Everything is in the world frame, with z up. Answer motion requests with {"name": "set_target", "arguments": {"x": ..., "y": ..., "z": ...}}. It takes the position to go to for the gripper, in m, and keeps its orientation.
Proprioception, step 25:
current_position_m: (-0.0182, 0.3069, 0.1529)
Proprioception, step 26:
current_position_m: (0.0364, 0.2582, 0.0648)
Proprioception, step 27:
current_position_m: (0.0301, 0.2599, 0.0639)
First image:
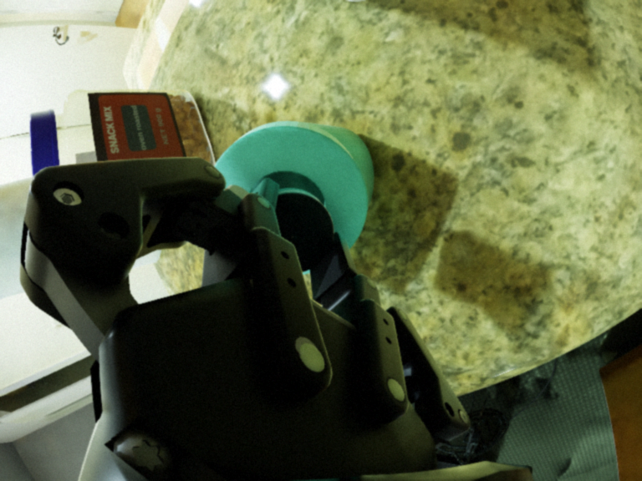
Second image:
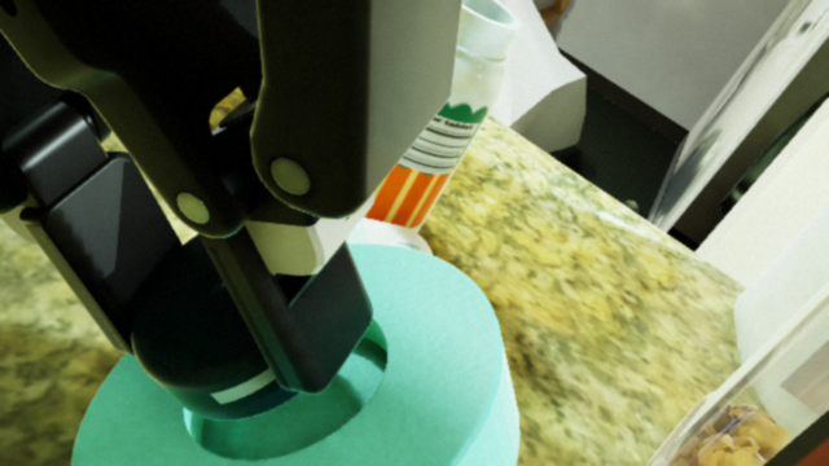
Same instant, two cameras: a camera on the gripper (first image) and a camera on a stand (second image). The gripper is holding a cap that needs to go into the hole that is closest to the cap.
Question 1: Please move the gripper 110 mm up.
{"name": "set_target", "arguments": {"x": 0.0301, "y": 0.2599, "z": 0.1739}}
